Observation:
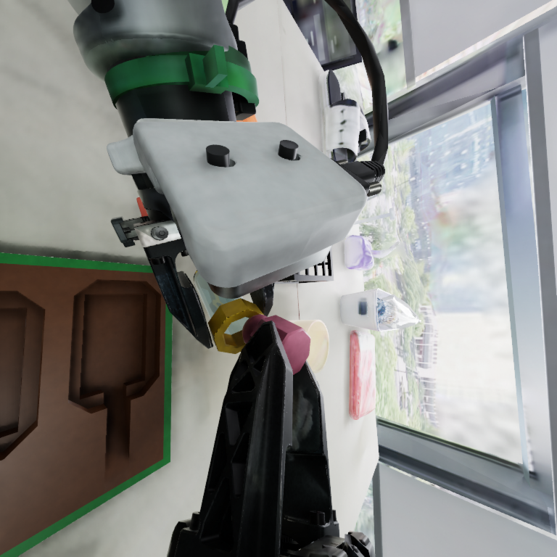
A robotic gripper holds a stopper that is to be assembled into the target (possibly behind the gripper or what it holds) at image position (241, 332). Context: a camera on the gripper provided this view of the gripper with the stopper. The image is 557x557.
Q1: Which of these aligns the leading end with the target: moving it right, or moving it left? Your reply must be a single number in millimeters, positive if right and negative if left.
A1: -8
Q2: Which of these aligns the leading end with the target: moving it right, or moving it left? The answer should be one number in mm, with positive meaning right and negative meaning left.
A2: -8
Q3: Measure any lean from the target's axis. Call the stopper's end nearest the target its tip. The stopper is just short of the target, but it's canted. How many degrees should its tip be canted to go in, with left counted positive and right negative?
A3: -15°
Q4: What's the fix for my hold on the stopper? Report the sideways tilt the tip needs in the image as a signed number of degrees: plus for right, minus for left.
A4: 15°
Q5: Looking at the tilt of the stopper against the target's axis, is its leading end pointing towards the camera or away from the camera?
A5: Away
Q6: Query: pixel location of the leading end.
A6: (253, 328)
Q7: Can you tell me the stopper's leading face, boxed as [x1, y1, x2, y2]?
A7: [241, 314, 265, 342]
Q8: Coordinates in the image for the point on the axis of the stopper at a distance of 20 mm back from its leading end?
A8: (273, 340)
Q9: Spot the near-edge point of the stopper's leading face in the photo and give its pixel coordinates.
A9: (247, 318)
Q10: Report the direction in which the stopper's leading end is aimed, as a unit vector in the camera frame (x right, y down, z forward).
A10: [-0.66, -0.19, 0.72]
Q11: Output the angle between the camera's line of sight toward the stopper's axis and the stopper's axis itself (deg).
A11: 43
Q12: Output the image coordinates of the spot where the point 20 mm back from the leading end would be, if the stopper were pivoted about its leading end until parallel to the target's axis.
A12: (267, 349)
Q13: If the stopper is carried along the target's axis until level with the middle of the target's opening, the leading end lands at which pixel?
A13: (251, 325)
